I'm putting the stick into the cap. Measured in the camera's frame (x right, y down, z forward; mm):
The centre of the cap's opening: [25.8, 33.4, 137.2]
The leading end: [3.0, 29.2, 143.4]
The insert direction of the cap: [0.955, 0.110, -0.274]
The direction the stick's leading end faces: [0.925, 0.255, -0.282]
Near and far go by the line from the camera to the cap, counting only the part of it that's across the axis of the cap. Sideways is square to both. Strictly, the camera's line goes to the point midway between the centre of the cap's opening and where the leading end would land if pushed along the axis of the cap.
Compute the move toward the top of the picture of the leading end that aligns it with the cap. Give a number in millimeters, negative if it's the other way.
-1

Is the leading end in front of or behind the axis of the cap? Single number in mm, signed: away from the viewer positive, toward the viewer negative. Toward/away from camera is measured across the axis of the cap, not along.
-1

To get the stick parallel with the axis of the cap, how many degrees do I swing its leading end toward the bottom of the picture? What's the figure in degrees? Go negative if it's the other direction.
-8
